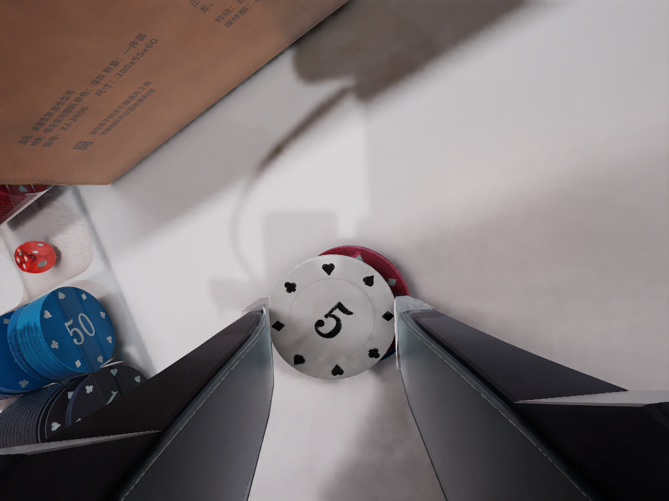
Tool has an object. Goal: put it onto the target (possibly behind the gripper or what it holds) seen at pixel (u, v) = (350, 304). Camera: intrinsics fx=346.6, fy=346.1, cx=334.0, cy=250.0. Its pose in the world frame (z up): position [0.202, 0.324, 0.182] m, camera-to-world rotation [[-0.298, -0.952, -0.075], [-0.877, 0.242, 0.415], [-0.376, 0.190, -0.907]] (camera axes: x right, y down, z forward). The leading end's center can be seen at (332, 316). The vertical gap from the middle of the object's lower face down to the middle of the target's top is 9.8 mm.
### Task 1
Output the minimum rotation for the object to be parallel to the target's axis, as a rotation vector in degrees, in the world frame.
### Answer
[-23, 6, 0]
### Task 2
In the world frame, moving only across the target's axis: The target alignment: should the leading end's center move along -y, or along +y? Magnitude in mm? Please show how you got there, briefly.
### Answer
Move right ≈ 2.4 mm, along [-0.32, -0.95, 0.00]
Move down in the image ≈ -0.7 mm, along [-0.95, 0.32, 0.00]
y: 2.4 × -0.95 + -0.7 × 0.32 = -2.5 mm
Answer: -y, 2.5 mm
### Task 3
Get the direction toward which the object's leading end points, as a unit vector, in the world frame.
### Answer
[0.11, 0.38, -0.92]
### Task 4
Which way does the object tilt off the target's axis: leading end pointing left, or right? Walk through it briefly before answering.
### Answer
Leading end at (332, 316)
10 mm back along its center line: (333, 330)
If it were straight, that would be at (318, 329)
The difference has a component of 13.3 px right
At about 3.35 px/mm, that's 13.3 / 3.35 = 4.0 mm
Its tail end leans asin(4.0 / 10) = 24° that way, so its leading end points left
Answer: Left
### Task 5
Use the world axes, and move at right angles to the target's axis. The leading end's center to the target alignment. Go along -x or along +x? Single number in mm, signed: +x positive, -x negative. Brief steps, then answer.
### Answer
Move right ≈ 2.4 mm, along [-0.32, -0.95, 0.00]
Move down in the image ≈ -0.7 mm, along [-0.95, 0.32, 0.00]
x: 2.4 × -0.32 + -0.7 × -0.95 = -0.1 mm
Answer: -0.1
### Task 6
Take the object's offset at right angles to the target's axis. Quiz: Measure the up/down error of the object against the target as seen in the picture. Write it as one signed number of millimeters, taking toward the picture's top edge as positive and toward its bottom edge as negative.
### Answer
-0.7 mm
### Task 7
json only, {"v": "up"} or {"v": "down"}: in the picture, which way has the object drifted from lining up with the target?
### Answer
{"v": "down"}
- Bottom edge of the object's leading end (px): (332, 375)
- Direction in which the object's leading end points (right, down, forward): [-0.02, -0.18, 0.98]
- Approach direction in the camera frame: [0.38, -0.19, 0.91]
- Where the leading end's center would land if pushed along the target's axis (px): (343, 305)
